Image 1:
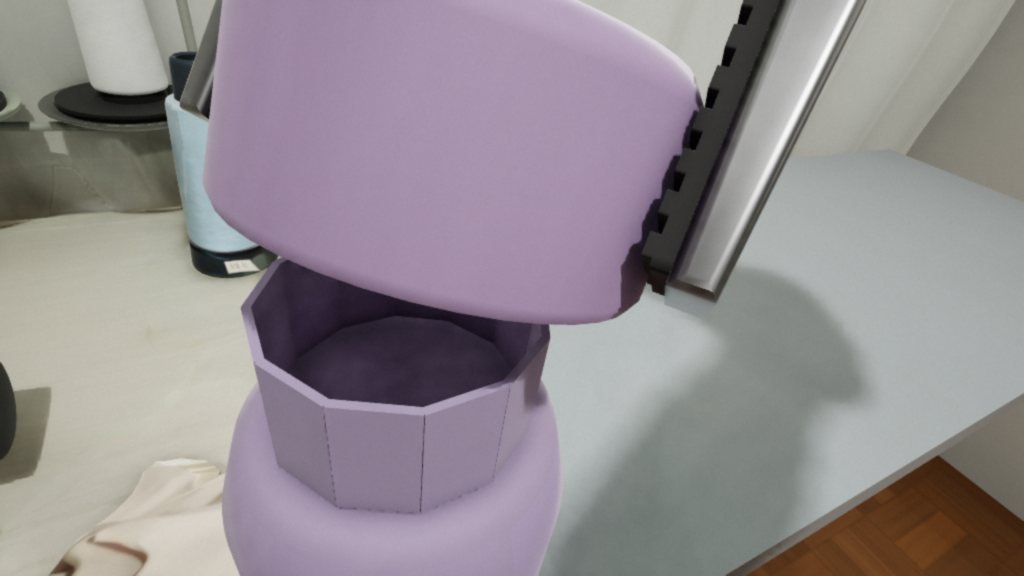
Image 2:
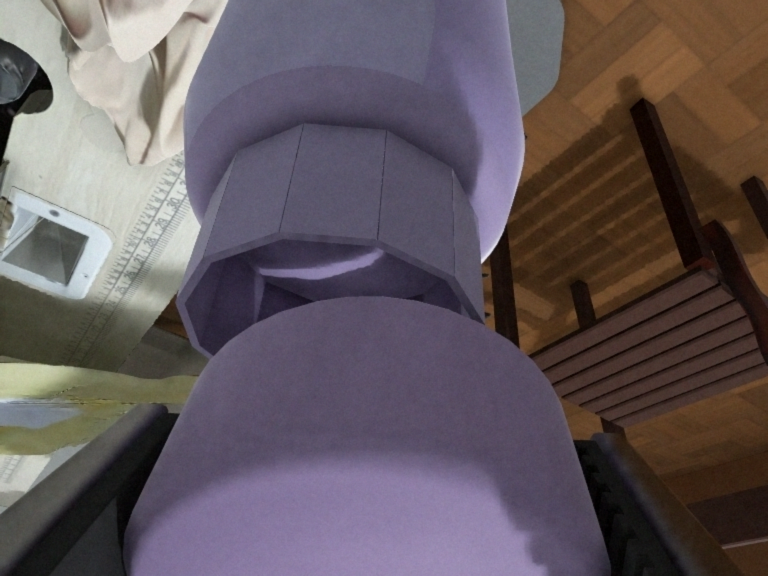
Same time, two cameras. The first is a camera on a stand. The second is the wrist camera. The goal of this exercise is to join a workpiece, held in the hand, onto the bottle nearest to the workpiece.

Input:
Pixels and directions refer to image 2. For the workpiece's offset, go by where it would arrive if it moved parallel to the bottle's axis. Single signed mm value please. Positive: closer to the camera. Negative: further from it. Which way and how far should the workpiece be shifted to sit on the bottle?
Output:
3.2
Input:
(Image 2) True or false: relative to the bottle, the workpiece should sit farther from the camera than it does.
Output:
False
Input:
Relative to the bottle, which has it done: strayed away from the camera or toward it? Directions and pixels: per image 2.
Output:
away
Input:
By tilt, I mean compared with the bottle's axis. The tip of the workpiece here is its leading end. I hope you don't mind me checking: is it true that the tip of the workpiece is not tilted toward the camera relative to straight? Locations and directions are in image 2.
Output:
Yes
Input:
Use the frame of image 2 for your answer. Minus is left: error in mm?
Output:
8.6 mm
